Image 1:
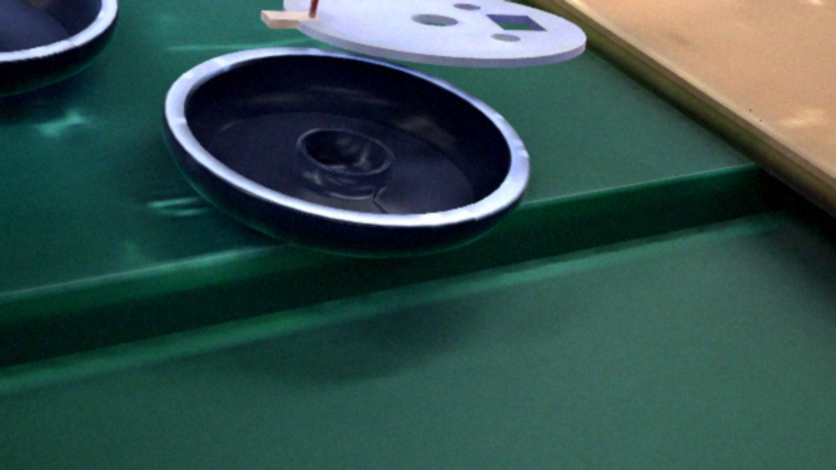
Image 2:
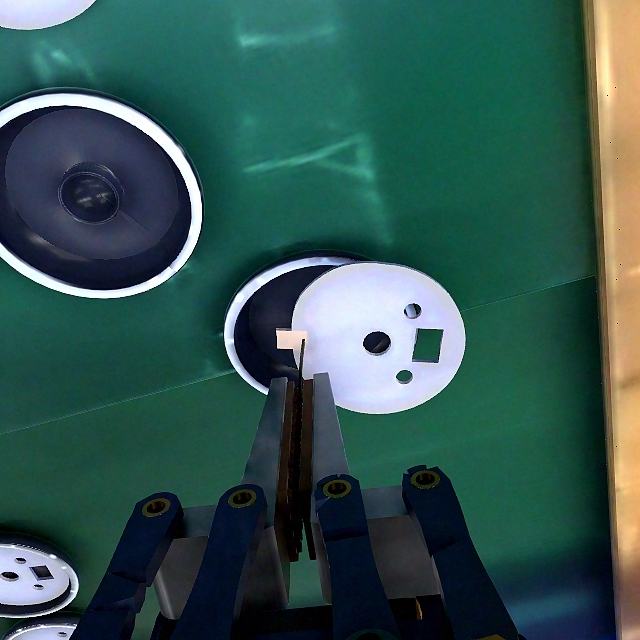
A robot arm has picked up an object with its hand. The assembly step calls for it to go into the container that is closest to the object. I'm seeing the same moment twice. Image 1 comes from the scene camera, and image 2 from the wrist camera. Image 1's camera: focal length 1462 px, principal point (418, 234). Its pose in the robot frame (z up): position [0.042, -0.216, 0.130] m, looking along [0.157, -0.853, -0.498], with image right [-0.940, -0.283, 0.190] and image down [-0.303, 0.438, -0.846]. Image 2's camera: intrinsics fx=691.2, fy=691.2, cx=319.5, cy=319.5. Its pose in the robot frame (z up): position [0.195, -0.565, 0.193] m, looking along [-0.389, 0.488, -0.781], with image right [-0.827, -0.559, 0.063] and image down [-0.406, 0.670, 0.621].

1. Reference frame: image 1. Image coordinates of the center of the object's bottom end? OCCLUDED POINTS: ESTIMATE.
(423, 28)

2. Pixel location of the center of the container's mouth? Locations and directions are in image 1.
(350, 128)

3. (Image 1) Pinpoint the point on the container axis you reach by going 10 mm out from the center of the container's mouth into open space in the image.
(359, 78)

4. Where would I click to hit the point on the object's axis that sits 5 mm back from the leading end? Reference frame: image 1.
(426, 2)

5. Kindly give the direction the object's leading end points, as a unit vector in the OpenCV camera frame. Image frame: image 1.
[-0.09, 0.93, 0.36]

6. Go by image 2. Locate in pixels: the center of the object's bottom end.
(370, 342)

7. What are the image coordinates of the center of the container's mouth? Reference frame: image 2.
(321, 337)

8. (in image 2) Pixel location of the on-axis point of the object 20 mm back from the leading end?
(375, 376)

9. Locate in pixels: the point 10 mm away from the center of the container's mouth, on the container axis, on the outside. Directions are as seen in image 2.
(323, 356)

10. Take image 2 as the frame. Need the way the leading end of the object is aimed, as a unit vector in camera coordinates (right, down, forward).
[-0.02, -0.47, 0.88]

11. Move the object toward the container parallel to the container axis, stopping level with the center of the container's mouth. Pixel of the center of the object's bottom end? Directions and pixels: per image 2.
(364, 311)

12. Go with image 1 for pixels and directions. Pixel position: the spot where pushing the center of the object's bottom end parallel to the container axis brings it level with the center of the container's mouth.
(407, 104)

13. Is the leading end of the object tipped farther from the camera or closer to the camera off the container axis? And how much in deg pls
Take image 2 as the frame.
11 degrees farther

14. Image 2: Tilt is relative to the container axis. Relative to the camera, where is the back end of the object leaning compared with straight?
Toward the camera

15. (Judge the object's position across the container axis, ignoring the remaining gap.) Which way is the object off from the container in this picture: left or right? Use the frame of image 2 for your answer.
right

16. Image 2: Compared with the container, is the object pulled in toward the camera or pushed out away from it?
Pulled in

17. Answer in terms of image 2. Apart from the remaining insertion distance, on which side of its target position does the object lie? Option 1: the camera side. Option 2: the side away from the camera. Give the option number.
1

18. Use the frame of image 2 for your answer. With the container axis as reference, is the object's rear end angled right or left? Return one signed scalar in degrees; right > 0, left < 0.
-1
